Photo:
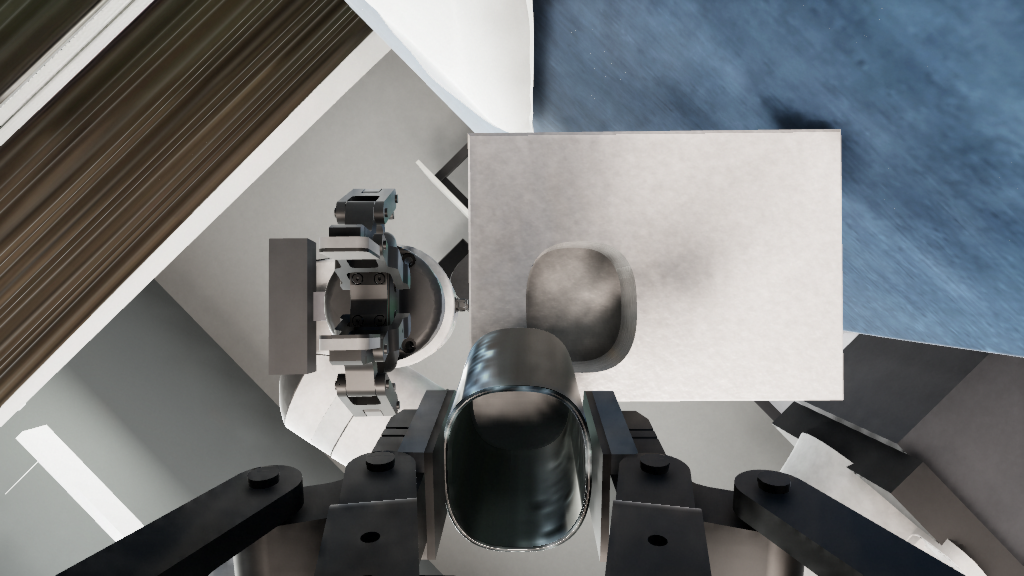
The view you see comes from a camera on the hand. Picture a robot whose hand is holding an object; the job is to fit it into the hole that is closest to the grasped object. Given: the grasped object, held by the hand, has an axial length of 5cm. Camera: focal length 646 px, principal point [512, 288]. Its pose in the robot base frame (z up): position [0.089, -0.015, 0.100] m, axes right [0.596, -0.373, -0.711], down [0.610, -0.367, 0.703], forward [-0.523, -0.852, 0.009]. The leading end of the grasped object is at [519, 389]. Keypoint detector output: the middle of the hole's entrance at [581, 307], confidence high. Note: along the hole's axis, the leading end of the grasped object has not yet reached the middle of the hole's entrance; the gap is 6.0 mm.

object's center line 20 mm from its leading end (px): [518, 417]
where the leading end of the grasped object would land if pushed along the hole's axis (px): [519, 386]
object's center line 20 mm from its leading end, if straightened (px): [518, 402]

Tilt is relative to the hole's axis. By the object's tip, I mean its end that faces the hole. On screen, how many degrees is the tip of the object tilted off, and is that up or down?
11°, up

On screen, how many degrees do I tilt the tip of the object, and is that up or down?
11°, down

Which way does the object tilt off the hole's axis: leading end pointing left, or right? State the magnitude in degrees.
0 deg

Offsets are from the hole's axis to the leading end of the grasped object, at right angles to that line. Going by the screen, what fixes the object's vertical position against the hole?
Bring it higher

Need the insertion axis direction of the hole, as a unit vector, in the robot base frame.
[-0.51, -0.86, 0.00]

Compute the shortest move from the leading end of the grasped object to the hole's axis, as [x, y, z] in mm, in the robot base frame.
[-3.3, 2.0, -29.5]

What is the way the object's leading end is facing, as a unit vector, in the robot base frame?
[-0.62, -0.77, -0.14]
